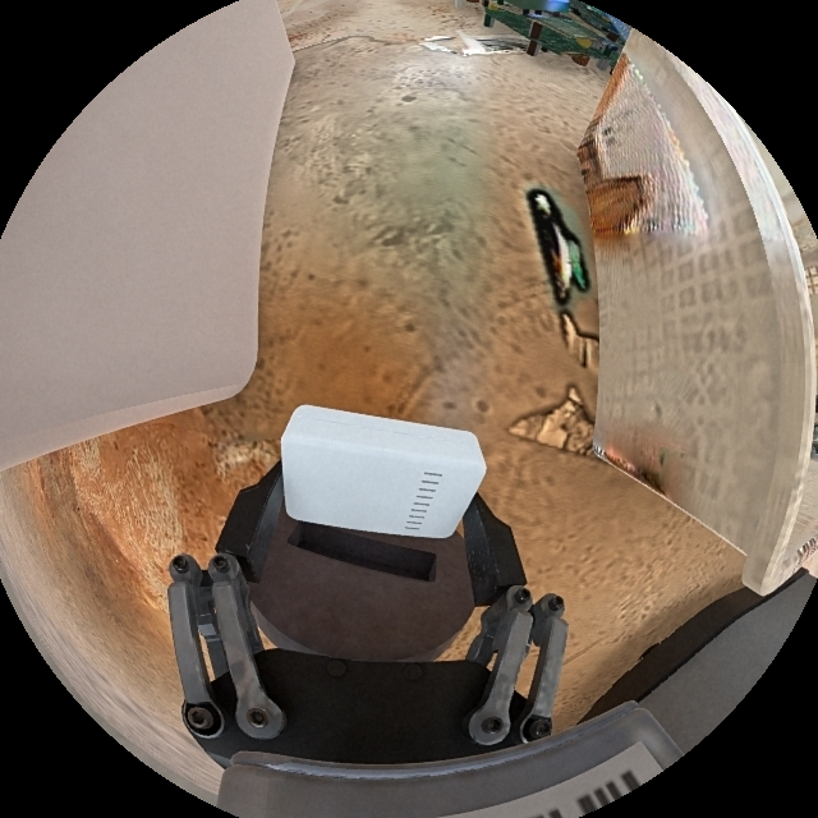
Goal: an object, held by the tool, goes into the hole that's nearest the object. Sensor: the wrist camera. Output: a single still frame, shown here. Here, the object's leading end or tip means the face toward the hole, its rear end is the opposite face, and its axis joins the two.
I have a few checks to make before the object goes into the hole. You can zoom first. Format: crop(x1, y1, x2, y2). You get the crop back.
crop(220, 360, 500, 640)
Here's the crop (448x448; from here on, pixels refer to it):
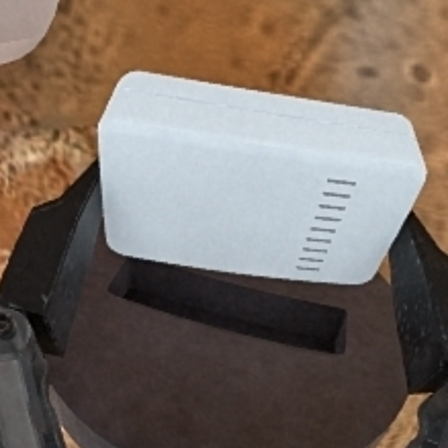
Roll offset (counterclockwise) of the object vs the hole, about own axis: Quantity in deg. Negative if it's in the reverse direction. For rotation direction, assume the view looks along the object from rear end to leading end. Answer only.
11
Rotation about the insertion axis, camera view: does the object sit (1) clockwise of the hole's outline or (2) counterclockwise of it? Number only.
2
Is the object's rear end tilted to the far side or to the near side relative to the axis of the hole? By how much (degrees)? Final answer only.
near side, 15°
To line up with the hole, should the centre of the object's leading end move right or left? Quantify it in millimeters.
0 mm
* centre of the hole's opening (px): (229, 305)
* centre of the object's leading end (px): (241, 247)
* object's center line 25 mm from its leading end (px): (253, 193)
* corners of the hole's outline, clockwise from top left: (130, 253), (347, 309), (345, 356), (104, 292)
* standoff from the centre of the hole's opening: 27 mm
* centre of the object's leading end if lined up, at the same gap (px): (240, 246)
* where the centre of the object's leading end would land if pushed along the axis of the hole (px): (230, 307)
